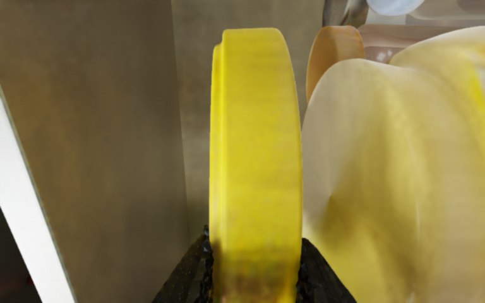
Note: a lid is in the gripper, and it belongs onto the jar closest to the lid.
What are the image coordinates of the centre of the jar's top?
(327, 198)

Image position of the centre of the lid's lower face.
(266, 178)

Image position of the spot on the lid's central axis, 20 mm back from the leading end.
(219, 178)

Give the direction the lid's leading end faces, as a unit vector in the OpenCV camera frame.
[1.00, 0.00, 0.06]

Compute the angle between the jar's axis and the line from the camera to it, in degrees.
70°

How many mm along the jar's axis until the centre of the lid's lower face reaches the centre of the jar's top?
24.7 mm

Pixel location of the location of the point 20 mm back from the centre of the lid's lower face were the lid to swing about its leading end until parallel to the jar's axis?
(219, 179)

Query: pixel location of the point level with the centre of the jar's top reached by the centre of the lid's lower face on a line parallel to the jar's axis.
(323, 177)

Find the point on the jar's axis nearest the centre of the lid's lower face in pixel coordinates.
(268, 199)

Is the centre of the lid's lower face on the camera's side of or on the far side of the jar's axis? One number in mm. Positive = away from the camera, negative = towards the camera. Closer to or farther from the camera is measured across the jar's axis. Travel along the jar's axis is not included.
+3.9

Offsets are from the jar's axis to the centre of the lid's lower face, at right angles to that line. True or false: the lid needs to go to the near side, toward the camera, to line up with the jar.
True

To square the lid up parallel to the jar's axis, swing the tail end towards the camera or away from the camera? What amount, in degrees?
towards, 1°

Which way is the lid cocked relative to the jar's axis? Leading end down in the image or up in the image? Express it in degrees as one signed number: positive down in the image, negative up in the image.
+1

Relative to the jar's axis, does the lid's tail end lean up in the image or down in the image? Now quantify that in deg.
up, 1°

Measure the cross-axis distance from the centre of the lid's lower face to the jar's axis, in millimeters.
9.7 mm
